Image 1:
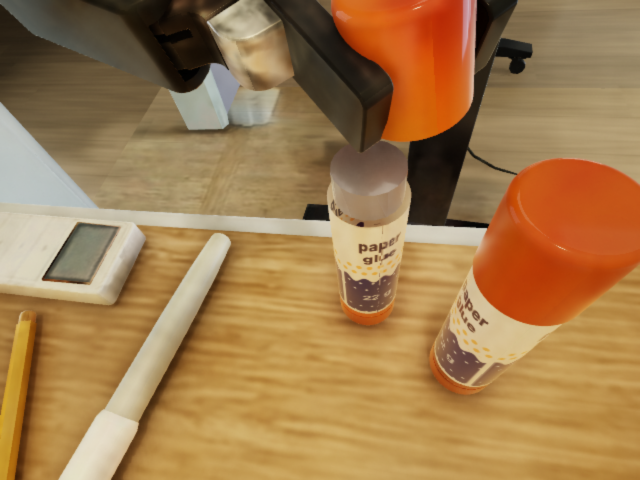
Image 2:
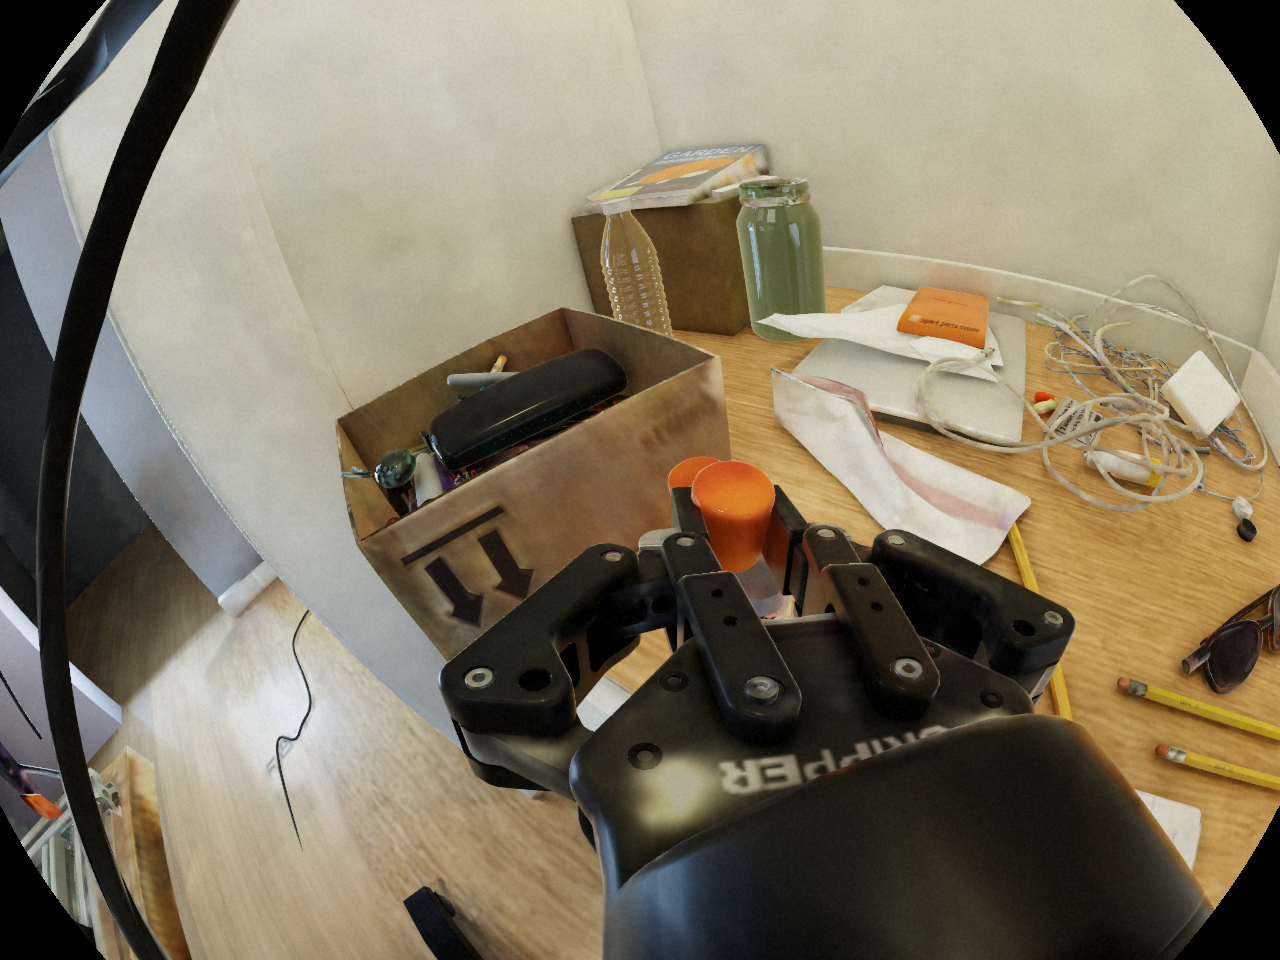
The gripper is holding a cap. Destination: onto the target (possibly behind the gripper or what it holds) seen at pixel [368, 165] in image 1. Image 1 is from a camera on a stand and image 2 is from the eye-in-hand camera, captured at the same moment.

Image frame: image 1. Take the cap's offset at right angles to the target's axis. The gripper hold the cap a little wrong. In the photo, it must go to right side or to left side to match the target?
Left side
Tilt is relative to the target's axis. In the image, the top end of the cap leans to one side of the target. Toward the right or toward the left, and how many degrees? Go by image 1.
Toward the left, 11°
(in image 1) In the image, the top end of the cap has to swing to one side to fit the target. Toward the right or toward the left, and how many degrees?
Toward the right, 11°
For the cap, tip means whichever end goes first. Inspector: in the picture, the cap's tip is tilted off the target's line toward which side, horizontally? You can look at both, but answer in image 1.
Right
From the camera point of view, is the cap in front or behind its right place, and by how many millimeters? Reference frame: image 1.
Behind, 4.5 mm
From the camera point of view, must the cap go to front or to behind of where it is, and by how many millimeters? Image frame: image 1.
To front, 4.5 mm
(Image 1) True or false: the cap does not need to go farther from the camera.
True
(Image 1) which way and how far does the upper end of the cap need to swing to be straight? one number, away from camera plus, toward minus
+3°
